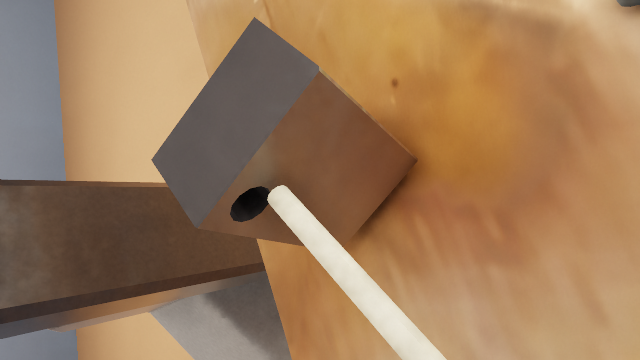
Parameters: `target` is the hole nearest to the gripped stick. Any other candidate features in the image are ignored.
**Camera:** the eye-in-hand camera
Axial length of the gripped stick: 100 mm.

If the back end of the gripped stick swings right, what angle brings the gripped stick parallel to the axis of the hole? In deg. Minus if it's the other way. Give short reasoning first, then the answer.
Leading end at (277, 194)
30 mm back along its center line: (381, 311)
If it were straight, that would be at (380, 313)
The difference has a component of 2.0 px right
At about 6.35 px/mm, that's 2.0 / 6.35 = 0.3 mm
Its back end leans asin(0.3 / 30) = 1° that way, so its leading end points left
=> -1

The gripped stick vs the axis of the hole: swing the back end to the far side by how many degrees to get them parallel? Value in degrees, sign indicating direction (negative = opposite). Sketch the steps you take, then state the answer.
If it were straight, the gripped stick would be seen about 56° from end-on
It's seen about 55° from end-on
Its back end leans 56 - 55 = 1° to the near side, so its leading end points to the far side
=> 1
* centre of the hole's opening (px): (251, 204)
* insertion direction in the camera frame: [-0.60, -0.61, 0.52]
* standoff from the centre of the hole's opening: 2.4 mm
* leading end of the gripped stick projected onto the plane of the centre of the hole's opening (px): (271, 187)
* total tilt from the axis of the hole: 1°
